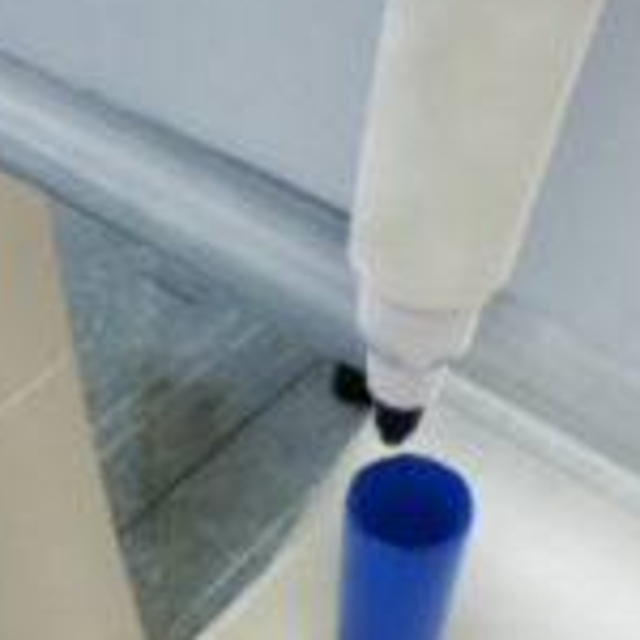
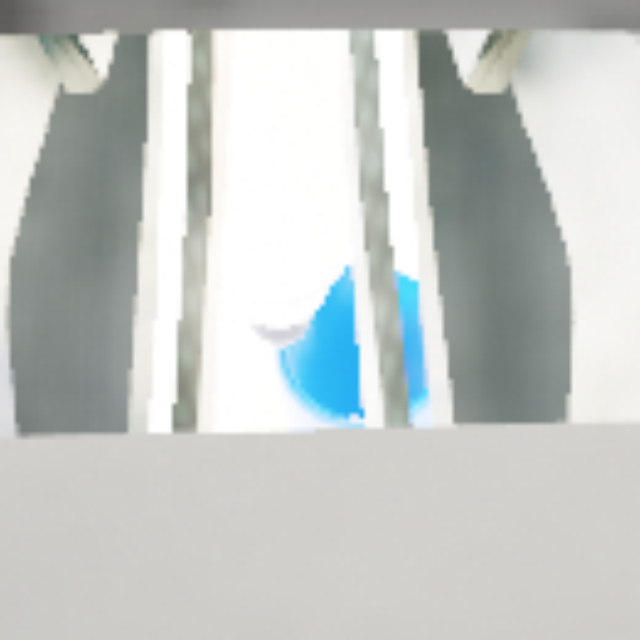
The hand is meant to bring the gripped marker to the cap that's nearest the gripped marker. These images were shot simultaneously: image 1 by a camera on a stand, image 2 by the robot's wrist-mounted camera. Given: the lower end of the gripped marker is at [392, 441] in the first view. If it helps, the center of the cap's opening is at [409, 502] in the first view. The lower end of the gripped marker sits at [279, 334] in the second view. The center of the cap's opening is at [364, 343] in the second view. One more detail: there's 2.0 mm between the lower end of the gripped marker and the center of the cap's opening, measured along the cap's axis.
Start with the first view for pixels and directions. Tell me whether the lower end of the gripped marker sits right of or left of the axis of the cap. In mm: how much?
left, 2.0 mm

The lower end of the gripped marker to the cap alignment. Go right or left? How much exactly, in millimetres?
right, 2.0 mm

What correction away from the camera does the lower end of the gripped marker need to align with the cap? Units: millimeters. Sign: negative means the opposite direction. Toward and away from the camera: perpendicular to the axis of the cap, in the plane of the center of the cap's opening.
-4.4

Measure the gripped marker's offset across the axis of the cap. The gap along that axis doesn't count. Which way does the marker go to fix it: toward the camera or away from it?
Toward the camera, 4.4 mm.

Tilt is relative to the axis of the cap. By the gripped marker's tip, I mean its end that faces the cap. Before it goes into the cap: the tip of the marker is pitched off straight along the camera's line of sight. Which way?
Away from the lens

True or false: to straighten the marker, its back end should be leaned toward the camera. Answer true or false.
false

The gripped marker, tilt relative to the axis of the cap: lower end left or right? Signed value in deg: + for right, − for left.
-2
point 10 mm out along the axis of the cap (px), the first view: [421, 418]
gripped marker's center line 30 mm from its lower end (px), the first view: [457, 139]
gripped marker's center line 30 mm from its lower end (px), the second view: [273, 97]
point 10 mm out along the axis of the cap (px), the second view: [356, 276]
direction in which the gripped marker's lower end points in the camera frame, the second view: [0.02, 0.55, 0.84]
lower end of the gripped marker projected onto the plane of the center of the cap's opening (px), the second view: [282, 347]
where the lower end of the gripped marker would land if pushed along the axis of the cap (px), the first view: [390, 457]
